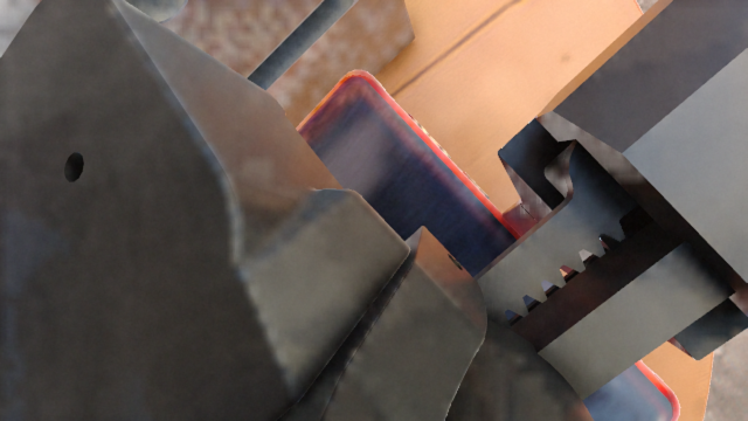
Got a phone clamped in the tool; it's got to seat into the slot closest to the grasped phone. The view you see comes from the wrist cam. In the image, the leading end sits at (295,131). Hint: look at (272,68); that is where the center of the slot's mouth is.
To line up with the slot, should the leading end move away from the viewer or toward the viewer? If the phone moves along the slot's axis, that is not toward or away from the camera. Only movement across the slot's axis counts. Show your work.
Leading end at (295,131), slot at (272,68)
Gap along the axis ≈ 19.3 mm
Pushed straight in, it lands at (268,97)
Its miss has a component of 19.9 px away from the viewer
Scale that way ≈ 1.24 px/mm
Offset = 19.9 / 1.24 = 16.0 mm
Final answer: Toward

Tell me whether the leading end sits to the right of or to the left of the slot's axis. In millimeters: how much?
Left, 8.6 mm

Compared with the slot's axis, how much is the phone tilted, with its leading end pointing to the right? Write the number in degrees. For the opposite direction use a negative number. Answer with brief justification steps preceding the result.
Leading end at (295,131)
20 mm back along its center line: (325,166)
If it were straight, that would be at (324,168)
The difference has a component of 2.4 px to the right
At about 2.39 px/mm, that's 2.4 / 2.39 = 1.0 mm
Its tail end leans asin(1.0 / 20) = 3° that way, so its leading end points to the left
Final answer: -3
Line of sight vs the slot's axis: 61°
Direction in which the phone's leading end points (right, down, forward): [-0.65, -0.74, 0.15]
